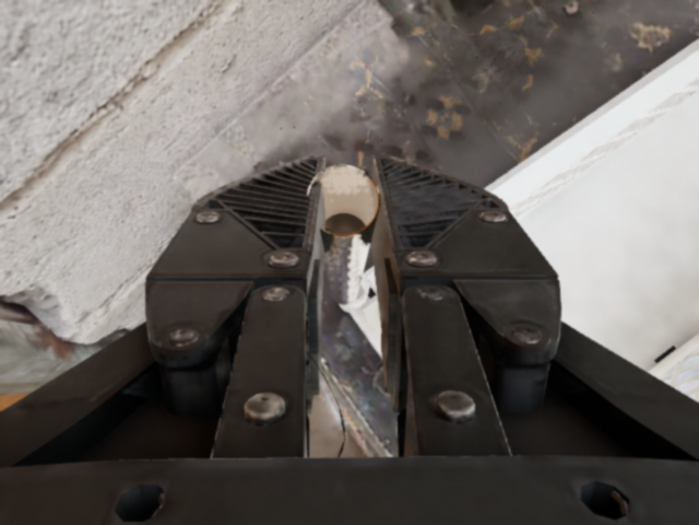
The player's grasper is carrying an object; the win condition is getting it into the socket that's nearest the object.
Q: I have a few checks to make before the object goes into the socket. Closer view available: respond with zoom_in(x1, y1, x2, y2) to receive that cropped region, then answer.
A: zoom_in(280, 240, 390, 350)
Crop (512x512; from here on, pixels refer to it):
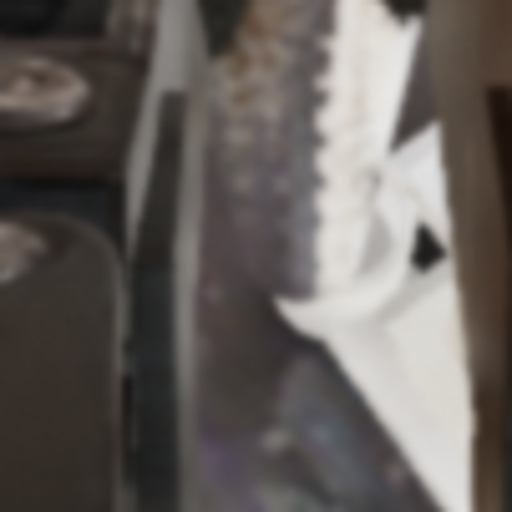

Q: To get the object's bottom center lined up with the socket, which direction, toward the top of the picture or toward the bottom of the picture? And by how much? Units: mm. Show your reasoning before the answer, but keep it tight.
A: Bottom at x=302, y=243, socket at x=340, y=219
Gap along the axis ≈ 4.8 mm
Pushed straight in, it lands at x=302, y=248
Its miss has a component of 29.2 px toward the bottom of the picture
Scale that way ≈ 7.47 px/mm
Offset = 29.2 / 7.47 = 3.9 mm
=> 3.9 mm up

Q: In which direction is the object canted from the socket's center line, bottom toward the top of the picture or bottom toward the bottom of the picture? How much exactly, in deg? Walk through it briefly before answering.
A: Bottom at x=302, y=243
50 mm back along its center line: x=301, y=206
If it were straight, that would be at x=300, y=175
The difference has a component of 30.7 px toward the bottom of the picture
At about 8.79 px/mm, that's 30.7 / 8.79 = 3.5 mm
Its upper end leans asin(3.5 / 50) = 4° that way, so its bottom points toward the top of the picture
=> 4 degrees up

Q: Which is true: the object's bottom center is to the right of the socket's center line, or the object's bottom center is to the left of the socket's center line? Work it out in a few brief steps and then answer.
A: Bottom at x=302, y=243, socket at x=340, y=219
Gap along the axis ≈ 4.8 mm
Pushed straight in, it lands at x=302, y=248
Its miss has a component of 37.6 px to the left
Scale that way ≈ 7.55 px/mm
Offset = 37.6 / 7.55 = 5.0 mm
=> Left
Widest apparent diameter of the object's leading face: 119 px
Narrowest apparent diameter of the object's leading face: 118 px
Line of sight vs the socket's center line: 9 degrees
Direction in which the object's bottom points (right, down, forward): [-0.01, 0.13, 0.99]
